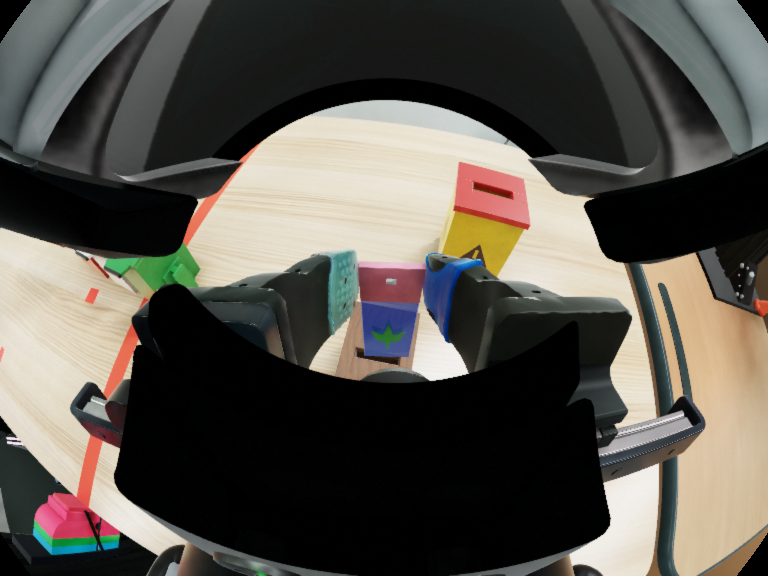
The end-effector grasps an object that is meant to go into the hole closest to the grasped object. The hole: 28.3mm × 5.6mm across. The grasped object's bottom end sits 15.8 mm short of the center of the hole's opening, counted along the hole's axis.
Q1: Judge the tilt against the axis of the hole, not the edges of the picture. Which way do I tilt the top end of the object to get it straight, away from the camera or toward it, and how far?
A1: Toward the camera, 6 degrees
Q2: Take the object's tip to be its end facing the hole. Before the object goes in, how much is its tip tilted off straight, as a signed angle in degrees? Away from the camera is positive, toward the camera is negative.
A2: -6°
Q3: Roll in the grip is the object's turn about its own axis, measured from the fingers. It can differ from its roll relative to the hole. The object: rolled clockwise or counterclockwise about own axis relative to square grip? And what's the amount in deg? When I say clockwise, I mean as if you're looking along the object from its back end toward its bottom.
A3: 0°
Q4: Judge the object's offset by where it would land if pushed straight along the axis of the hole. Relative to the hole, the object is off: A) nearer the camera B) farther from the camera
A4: A
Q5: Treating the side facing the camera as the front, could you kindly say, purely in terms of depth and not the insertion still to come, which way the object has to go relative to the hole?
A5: Toward the back
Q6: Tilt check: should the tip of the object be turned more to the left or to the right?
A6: left
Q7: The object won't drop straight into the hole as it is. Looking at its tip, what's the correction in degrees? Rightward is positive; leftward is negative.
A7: -3°
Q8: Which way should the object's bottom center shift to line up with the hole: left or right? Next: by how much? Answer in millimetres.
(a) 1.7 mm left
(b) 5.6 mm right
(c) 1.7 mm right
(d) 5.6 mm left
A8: d
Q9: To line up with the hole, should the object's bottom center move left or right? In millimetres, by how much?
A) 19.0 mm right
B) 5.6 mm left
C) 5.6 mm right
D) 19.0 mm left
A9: B
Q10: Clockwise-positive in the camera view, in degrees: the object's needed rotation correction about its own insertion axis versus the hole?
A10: 9°
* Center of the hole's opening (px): (377, 356)
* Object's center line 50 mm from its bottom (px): (389, 304)
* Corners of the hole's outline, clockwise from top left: (355, 347), (400, 356), (398, 365), (353, 356)
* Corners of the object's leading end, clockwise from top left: (364, 351), (408, 352), (409, 357), (364, 355)
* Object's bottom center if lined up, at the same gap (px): (378, 347)
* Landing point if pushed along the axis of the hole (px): (385, 362)
